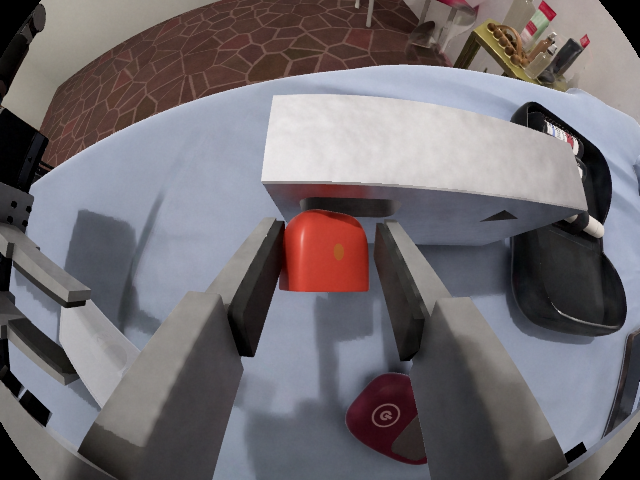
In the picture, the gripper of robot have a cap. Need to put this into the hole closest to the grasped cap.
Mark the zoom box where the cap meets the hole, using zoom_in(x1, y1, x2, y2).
zoom_in(210, 160, 440, 390)
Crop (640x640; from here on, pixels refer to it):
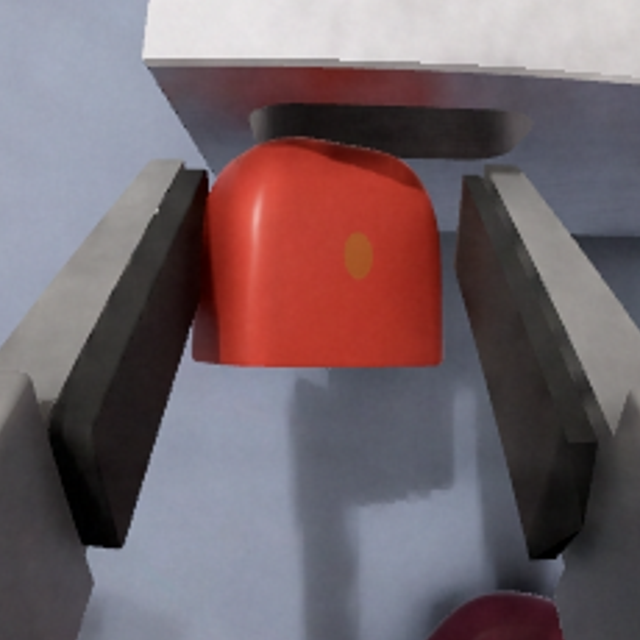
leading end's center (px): (323, 150)
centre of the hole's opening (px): (389, 134)
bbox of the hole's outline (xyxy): [243, 102, 546, 161]
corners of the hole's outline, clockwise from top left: (243, 102), (546, 112), (501, 161), (260, 154)
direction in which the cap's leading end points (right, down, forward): [0.02, -0.98, 0.17]
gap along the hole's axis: 2.3 mm
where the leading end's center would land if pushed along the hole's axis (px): (323, 132)
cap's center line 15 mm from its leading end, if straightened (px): (320, 274)

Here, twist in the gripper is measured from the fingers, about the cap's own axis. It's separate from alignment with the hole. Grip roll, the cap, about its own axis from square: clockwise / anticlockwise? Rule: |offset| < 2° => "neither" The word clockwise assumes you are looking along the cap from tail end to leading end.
clockwise

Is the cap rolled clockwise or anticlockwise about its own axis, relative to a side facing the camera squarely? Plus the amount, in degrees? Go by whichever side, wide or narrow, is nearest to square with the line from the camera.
clockwise, 29.7°

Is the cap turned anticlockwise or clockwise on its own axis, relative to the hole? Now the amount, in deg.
clockwise, 30.0°

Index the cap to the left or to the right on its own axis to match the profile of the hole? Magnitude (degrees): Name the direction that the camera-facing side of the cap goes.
left, 30.0°
